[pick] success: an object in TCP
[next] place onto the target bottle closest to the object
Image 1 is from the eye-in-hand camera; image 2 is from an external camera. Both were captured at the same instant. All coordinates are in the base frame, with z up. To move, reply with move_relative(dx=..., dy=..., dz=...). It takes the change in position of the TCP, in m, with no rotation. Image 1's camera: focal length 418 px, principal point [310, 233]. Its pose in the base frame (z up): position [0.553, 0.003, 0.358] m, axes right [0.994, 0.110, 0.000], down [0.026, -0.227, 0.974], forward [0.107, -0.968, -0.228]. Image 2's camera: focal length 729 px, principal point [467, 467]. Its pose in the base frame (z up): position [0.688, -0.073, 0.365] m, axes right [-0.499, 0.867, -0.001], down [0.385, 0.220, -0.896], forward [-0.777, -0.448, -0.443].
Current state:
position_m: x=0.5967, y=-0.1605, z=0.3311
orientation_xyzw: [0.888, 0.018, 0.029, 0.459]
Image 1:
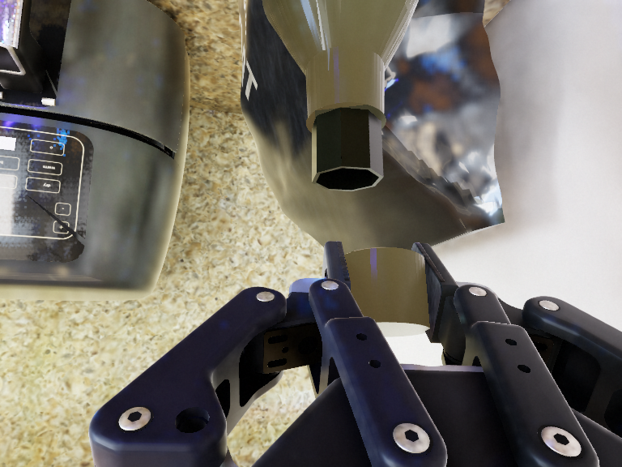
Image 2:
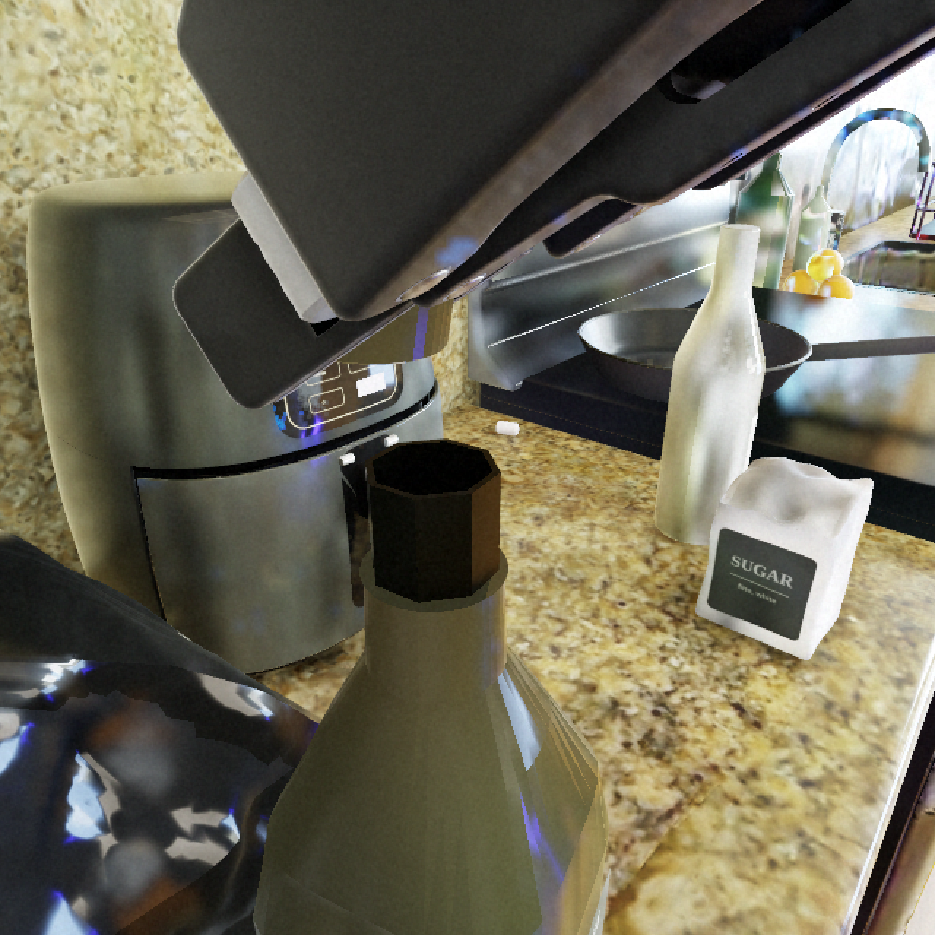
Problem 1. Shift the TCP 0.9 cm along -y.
move_relative(dx=0.0000, dy=-0.0090, dz=0.0000)

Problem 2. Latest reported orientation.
[0.888, 0.018, 0.029, 0.459]

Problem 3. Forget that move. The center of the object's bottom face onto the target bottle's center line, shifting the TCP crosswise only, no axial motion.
move_relative(dx=-0.0133, dy=0.0063, dz=0.0000)
